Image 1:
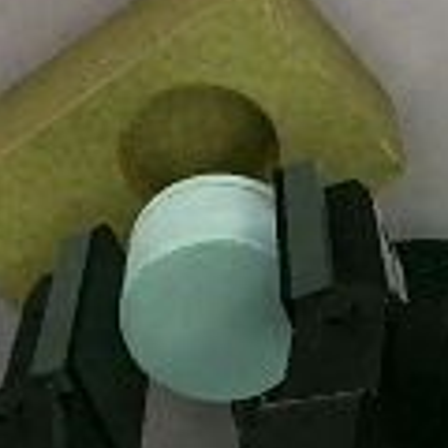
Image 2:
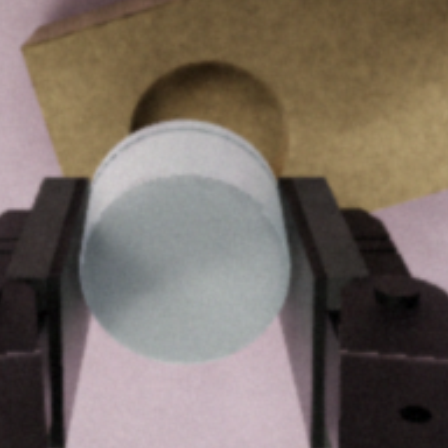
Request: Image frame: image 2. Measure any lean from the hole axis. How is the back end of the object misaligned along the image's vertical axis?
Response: Tilted down
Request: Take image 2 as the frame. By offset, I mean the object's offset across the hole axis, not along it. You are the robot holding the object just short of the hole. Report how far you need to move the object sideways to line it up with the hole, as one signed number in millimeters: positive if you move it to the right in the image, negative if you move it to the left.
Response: +5 mm
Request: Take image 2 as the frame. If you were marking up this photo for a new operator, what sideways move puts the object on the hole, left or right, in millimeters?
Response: Right, 5 mm
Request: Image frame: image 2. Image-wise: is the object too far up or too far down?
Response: Too far down
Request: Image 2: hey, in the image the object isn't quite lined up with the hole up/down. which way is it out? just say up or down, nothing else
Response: down
